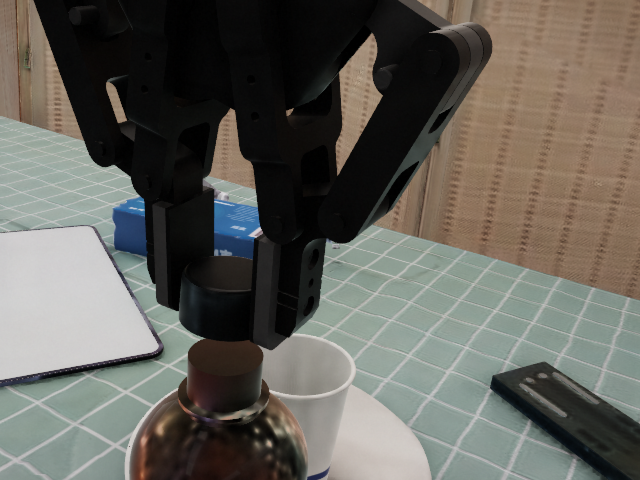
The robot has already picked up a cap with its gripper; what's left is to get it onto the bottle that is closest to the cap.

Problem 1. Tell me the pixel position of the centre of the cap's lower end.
[226, 318]
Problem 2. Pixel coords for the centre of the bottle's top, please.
[225, 354]
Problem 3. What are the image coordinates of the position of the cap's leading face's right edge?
[273, 321]
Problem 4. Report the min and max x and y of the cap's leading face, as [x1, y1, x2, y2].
[178, 297, 273, 342]
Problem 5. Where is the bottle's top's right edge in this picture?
[263, 355]
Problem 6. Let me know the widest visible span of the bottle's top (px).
75 px
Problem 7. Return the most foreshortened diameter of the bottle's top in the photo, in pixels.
40 px
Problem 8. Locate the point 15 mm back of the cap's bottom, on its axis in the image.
[230, 276]
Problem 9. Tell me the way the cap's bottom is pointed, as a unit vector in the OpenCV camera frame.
[-0.13, 0.93, 0.35]
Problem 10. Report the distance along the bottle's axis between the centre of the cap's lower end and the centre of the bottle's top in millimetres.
13.8 mm
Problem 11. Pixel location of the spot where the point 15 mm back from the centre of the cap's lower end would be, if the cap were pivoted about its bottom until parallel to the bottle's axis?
[228, 276]
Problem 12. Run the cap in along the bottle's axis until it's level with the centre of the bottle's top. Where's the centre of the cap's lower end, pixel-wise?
[224, 354]
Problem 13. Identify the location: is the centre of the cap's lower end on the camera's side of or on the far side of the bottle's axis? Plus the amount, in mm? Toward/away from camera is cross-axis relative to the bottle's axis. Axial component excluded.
camera's side, 0.2 mm
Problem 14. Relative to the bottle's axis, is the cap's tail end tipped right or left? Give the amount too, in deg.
right, 2 deg
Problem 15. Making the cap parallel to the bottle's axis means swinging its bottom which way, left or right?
right
